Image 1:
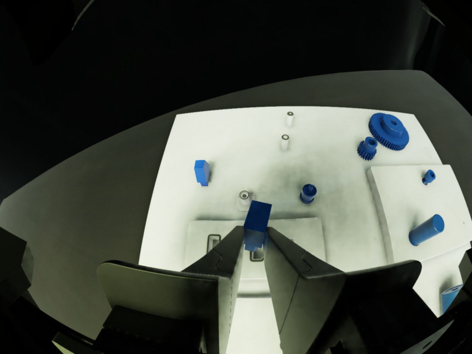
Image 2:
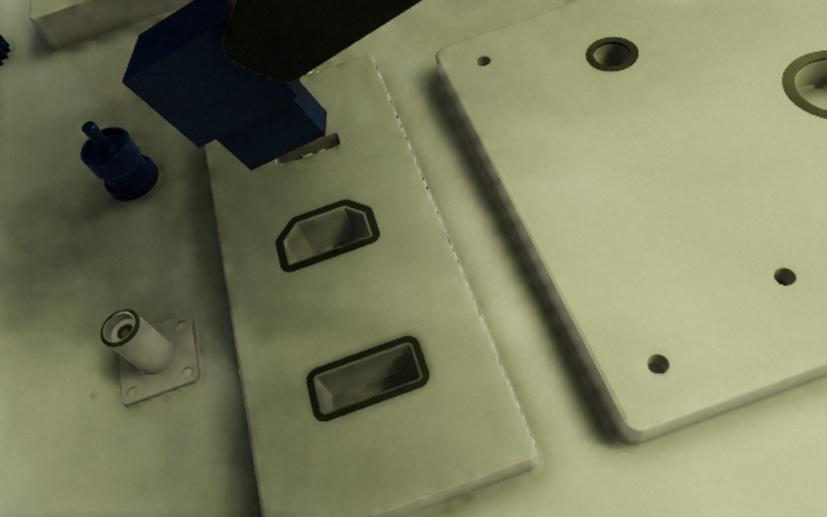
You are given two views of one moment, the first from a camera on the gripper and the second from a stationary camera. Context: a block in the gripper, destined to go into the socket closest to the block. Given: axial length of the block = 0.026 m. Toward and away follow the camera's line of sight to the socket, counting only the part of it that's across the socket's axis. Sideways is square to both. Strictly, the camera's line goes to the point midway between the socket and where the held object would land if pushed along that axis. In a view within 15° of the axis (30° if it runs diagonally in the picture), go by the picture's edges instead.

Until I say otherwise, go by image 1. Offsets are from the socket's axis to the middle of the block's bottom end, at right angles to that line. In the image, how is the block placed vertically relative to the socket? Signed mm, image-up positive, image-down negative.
-2.2 mm
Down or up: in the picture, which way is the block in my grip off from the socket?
down
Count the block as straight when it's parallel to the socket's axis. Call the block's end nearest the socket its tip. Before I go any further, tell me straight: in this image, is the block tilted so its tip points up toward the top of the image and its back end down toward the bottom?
No
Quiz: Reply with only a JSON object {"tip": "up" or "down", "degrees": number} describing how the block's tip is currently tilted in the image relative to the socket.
{"tip": "down", "degrees": 18}
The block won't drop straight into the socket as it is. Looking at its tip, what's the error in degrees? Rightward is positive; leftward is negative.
-8°
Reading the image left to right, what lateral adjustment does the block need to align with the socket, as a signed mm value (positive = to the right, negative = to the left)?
+3.3 mm
